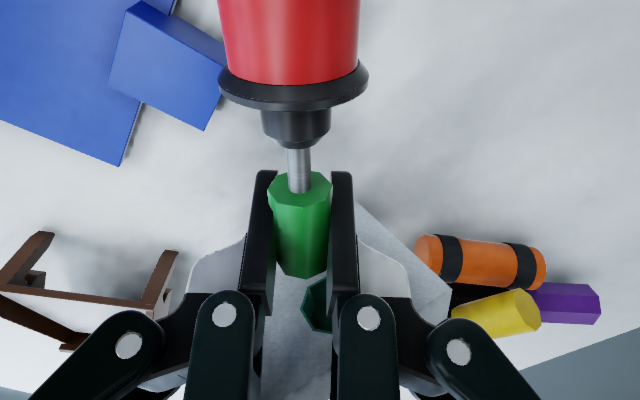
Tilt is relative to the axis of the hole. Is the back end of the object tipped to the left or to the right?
right
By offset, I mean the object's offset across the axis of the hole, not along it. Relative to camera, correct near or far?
Near
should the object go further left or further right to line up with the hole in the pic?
further right
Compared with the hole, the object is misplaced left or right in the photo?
Left
